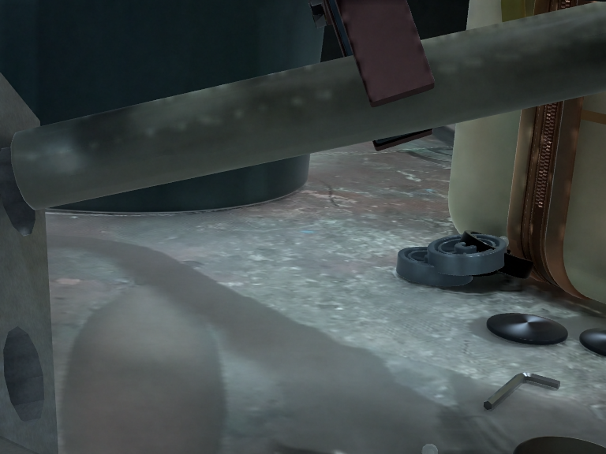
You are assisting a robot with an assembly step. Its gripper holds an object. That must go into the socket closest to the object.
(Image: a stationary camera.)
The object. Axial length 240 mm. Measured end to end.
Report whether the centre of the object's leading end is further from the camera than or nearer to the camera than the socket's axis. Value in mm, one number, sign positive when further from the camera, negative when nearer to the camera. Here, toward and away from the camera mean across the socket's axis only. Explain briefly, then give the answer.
Leading end at (24, 171), socket at (16, 191)
Gap along the axis ≈ 3.5 mm
Pushed straight in, it lands at (15, 173)
Its miss has a component of 2.6 px further from the camera
Scale that way ≈ 1.03 px/mm
Offset = 2.6 / 1.03 = 2.5 mm
Answer: 2.5

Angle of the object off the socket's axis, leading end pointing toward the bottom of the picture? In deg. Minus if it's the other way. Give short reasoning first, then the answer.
Leading end at (24, 171)
50 mm back along its center line: (166, 140)
If it were straight, that would be at (166, 140)
The difference has a component of 0.0 px toward the bottom of the picture
At about 2.99 px/mm, that's 0.0 / 2.99 = 0.0 mm
Its rear end leans asin(0.0 / 50) = 0° that way
Answer: 0

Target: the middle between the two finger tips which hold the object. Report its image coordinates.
(401, 113)

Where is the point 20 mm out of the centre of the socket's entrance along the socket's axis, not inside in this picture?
(73, 179)

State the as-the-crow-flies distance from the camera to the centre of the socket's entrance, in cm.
35.4 cm

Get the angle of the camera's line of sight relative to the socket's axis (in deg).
70°

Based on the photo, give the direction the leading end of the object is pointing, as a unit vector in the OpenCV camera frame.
[-0.98, 0.21, 0.08]
